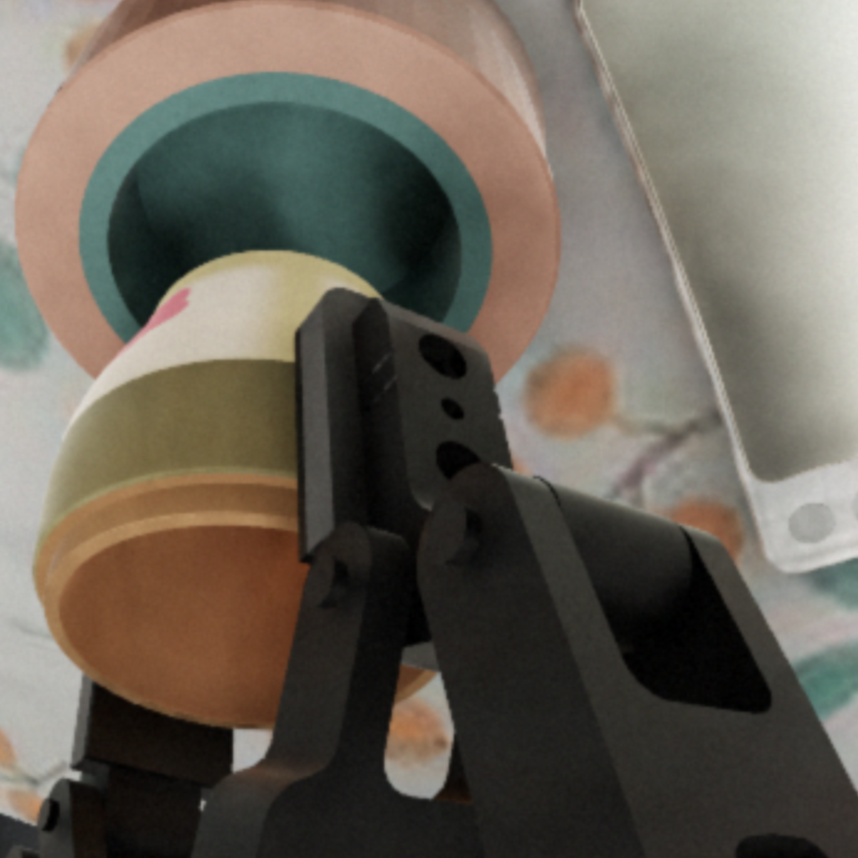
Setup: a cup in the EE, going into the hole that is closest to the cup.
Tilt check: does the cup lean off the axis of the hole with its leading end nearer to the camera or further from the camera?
nearer

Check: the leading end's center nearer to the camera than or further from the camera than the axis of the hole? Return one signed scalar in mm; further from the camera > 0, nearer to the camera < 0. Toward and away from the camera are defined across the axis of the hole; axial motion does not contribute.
10
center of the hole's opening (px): (282,262)
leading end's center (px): (275,346)
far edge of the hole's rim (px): (263,392)
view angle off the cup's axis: 42 deg

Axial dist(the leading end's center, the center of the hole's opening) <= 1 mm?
no
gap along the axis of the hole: 9 mm
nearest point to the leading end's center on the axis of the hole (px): (277,294)
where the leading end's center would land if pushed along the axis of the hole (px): (280,313)
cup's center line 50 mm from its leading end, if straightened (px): (238,592)
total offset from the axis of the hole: 11 mm
